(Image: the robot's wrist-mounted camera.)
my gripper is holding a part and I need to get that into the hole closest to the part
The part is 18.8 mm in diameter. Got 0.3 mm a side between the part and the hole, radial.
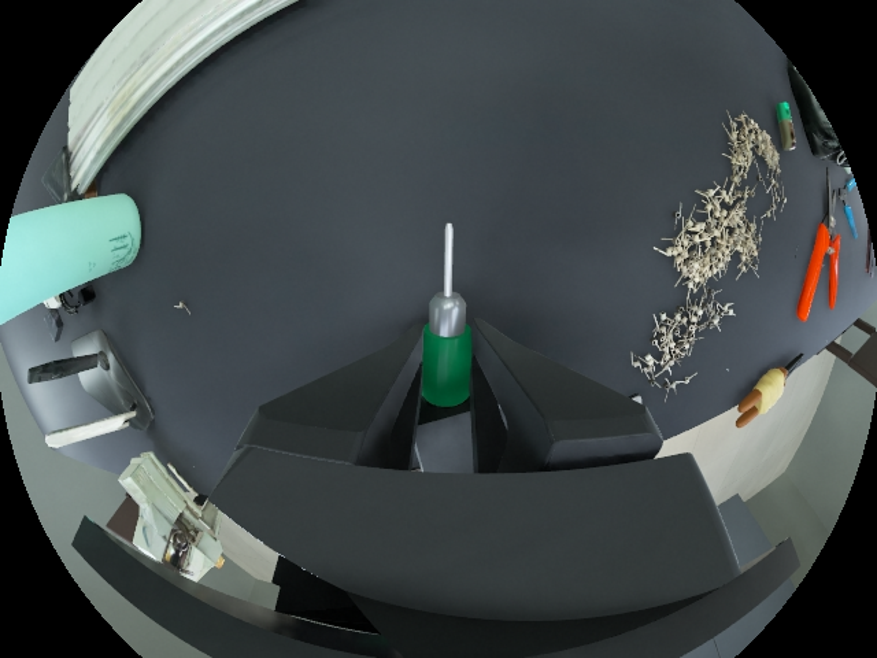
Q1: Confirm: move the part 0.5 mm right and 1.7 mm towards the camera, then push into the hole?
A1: No. That move goes the wrong way. Tilt the part's tail end 8° left and 4° away from the camera, pivoting on its leading end. Shift the part 0.5 mm right and 1.7 mm away from the camera. Then guide it straight in.

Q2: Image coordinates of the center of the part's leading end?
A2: (445, 392)

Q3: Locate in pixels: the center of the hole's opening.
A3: (447, 393)

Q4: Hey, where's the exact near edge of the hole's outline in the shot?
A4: (449, 408)

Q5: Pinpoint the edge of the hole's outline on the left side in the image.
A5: (422, 396)

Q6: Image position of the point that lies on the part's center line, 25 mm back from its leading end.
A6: (447, 334)

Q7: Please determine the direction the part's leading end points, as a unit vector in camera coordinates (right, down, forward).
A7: [-0.01, 0.90, 0.43]

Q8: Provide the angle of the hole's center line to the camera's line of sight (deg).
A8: 56

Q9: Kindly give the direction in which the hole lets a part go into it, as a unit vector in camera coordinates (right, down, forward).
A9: [0.14, 0.92, 0.38]

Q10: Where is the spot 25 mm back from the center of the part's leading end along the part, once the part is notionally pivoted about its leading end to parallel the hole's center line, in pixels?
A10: (436, 333)

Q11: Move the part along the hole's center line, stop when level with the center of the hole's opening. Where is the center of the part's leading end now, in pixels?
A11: (446, 395)

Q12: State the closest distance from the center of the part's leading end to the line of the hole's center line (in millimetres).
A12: 1.7
